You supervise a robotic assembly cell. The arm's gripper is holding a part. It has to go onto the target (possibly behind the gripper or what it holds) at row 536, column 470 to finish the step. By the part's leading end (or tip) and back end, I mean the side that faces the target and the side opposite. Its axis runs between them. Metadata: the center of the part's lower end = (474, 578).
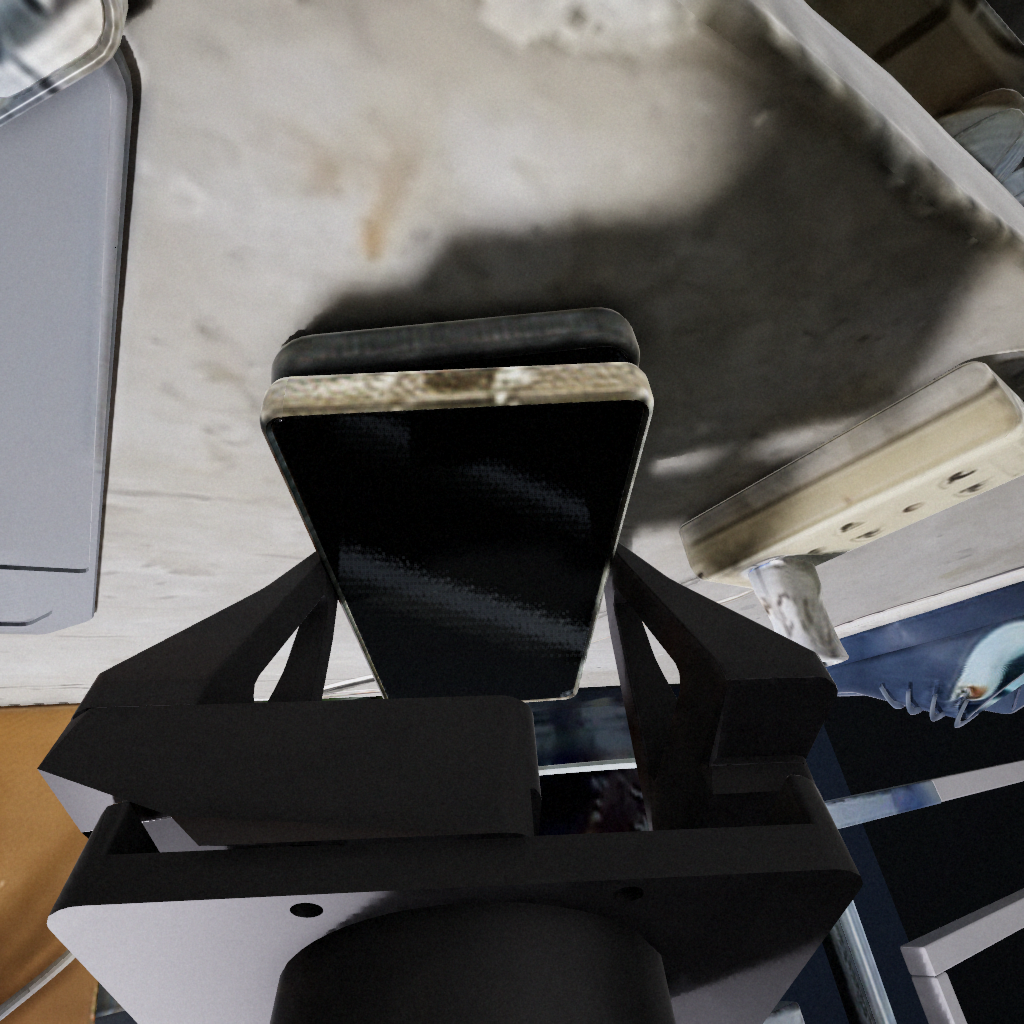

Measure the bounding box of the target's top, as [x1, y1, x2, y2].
[257, 334, 652, 634]

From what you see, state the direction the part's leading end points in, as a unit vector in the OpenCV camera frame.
[-0.08, -0.80, 0.59]

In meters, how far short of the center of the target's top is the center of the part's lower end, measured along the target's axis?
0.0166 m

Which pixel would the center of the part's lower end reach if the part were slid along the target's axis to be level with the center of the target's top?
(466, 530)

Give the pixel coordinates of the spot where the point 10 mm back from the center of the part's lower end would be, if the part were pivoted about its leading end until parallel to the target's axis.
(479, 609)

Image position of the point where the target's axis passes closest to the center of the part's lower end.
(477, 583)

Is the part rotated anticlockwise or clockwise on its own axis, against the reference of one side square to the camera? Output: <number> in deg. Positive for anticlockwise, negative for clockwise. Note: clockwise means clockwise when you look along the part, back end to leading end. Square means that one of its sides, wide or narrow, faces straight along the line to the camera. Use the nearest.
1

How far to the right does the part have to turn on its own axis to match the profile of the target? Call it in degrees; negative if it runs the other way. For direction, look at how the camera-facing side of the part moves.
1

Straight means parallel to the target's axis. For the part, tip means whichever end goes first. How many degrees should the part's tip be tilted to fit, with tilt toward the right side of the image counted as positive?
-5°

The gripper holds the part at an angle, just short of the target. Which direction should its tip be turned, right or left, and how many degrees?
Left, 5 degrees

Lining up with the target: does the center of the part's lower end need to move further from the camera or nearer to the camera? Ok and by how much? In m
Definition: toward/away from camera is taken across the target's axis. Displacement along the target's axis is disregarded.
Further, 0.0048 m

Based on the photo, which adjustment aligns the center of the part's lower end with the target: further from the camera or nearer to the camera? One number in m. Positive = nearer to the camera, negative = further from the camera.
-0.0048

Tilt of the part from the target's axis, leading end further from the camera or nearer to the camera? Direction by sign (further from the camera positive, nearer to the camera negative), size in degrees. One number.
8

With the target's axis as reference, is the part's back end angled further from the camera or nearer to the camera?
Nearer

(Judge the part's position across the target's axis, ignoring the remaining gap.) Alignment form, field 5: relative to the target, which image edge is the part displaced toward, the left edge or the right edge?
Left edge

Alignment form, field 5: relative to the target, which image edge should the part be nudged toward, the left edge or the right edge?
Right edge
